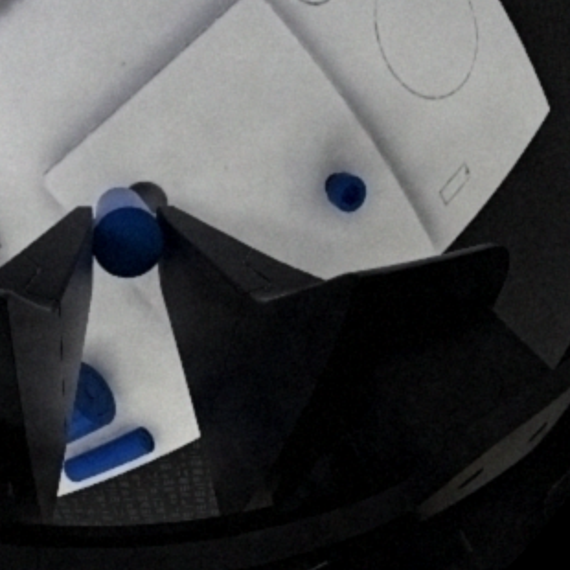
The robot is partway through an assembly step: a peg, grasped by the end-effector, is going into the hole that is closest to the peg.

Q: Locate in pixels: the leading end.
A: [120, 211]

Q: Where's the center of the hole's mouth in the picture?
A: [144, 204]

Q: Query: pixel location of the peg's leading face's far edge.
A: [116, 234]

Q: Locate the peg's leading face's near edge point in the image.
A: [123, 187]

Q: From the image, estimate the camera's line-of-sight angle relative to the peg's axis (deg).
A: 8.6°

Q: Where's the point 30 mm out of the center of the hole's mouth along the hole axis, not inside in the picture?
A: [142, 231]

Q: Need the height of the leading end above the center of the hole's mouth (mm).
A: 12.4 mm

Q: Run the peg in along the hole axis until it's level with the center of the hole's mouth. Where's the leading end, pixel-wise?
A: [122, 201]

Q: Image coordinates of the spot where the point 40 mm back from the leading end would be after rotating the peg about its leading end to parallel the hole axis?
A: [107, 256]

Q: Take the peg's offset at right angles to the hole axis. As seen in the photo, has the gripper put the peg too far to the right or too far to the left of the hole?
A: It has put it too far to the left.

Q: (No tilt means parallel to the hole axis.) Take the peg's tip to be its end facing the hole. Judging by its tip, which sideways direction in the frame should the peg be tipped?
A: Right

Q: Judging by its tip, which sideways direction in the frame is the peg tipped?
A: Left

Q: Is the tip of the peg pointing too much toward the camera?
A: No

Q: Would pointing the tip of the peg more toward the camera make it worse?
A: No

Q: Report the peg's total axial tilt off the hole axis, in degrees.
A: 10.3°
